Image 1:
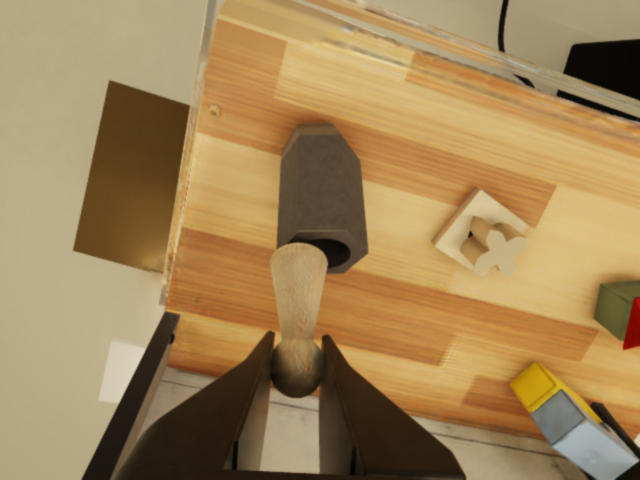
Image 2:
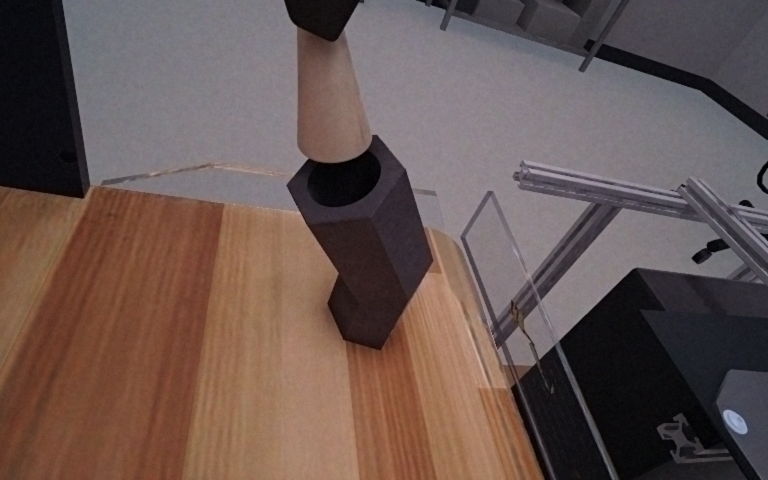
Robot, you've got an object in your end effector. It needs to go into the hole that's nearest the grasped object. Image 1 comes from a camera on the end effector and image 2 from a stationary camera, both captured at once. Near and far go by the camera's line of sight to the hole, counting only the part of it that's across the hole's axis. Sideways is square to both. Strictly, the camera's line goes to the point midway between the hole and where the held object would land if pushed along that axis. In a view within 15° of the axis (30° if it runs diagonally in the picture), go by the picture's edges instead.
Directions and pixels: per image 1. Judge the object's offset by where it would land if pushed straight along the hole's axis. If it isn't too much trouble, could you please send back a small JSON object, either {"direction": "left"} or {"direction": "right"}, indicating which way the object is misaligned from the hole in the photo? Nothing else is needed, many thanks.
{"direction": "left"}
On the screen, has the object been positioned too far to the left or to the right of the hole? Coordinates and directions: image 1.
It has been positioned too far to the left.
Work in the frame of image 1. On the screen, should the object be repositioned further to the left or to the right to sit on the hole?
It should be repositioned further to the right.
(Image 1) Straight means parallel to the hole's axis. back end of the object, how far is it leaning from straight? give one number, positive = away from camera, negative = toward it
-14.1°
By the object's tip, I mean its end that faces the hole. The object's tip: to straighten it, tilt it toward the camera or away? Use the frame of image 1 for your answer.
Toward, by 14.1°.
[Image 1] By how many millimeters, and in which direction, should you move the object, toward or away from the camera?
3.4 mm away from the camera
